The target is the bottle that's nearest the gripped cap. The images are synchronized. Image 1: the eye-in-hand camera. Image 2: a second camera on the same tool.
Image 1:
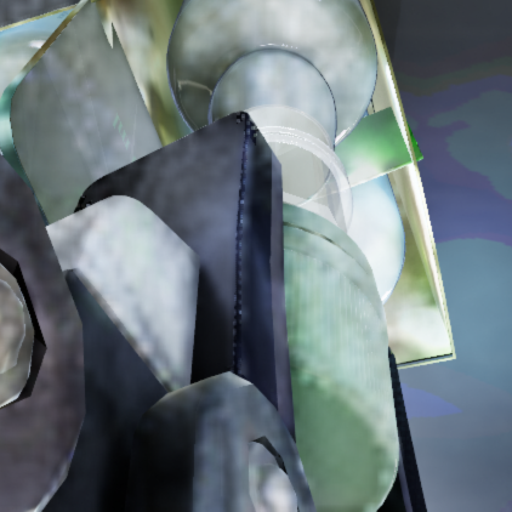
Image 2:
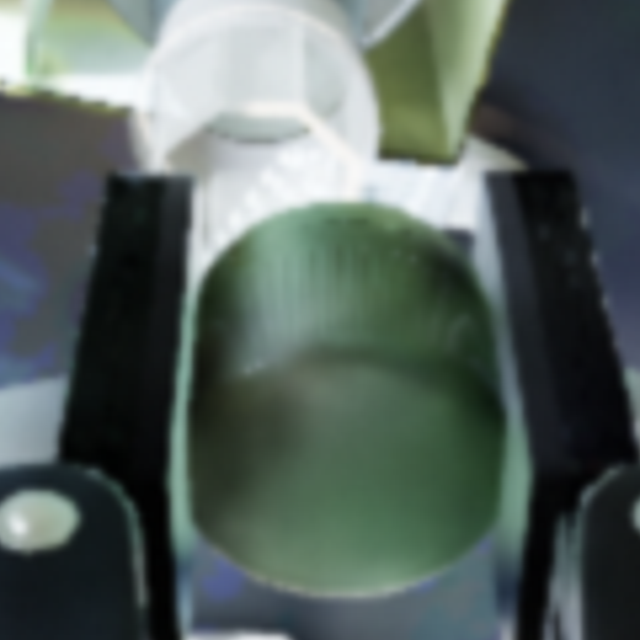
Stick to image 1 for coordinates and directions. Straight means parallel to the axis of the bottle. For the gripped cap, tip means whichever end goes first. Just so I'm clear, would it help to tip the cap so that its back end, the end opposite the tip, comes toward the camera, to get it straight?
Yes

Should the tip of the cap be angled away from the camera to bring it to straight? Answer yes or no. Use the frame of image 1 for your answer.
yes

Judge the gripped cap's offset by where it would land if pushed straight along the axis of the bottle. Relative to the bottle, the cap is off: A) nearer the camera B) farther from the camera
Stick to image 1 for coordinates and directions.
A

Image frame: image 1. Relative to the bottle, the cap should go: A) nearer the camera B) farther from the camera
B

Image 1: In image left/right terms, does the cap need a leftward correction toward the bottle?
No

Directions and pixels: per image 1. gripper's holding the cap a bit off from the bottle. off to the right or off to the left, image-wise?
to the left

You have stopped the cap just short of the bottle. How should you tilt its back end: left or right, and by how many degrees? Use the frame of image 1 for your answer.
Right, 3°
